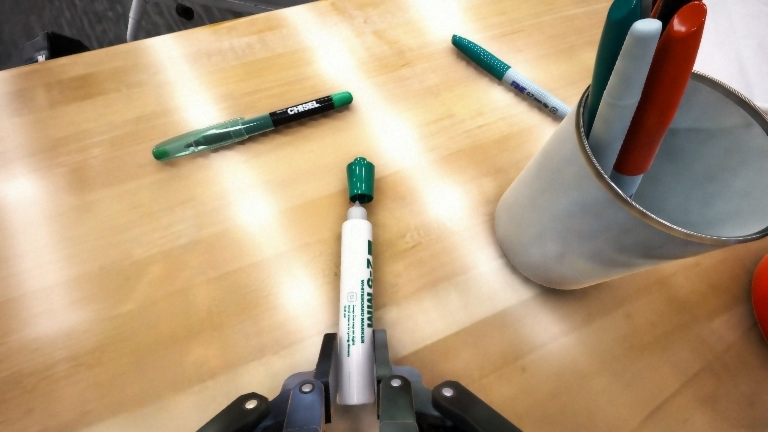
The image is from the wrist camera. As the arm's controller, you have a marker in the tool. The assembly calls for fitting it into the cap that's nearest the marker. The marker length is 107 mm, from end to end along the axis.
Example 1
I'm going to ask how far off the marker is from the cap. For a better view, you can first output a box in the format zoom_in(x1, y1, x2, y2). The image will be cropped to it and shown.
zoom_in(300, 160, 400, 260)
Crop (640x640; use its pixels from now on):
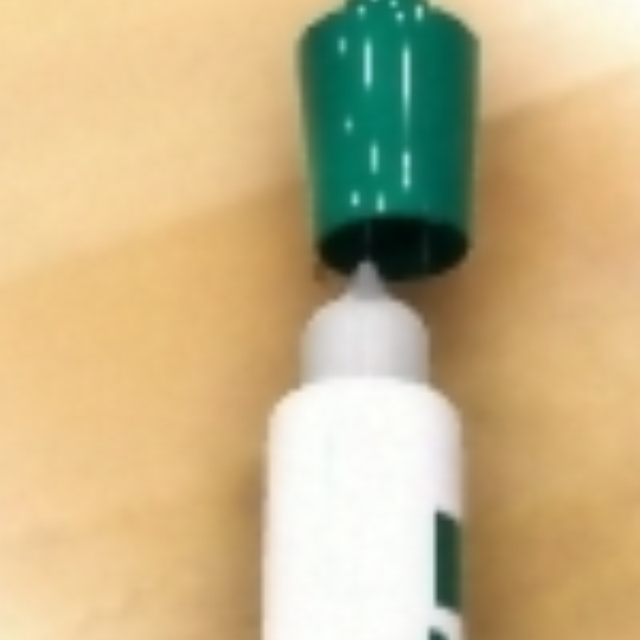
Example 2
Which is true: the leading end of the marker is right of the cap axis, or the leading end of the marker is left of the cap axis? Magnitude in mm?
2.6 mm left
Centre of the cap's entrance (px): x=393, y=249
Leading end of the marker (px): x=366, y=262
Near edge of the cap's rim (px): x=393, y=216
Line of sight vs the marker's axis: 64 deg
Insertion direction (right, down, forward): [-0.05, -0.92, 0.39]
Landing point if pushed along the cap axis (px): x=366, y=257
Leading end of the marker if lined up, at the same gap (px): x=393, y=254
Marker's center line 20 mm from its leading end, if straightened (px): x=370, y=460
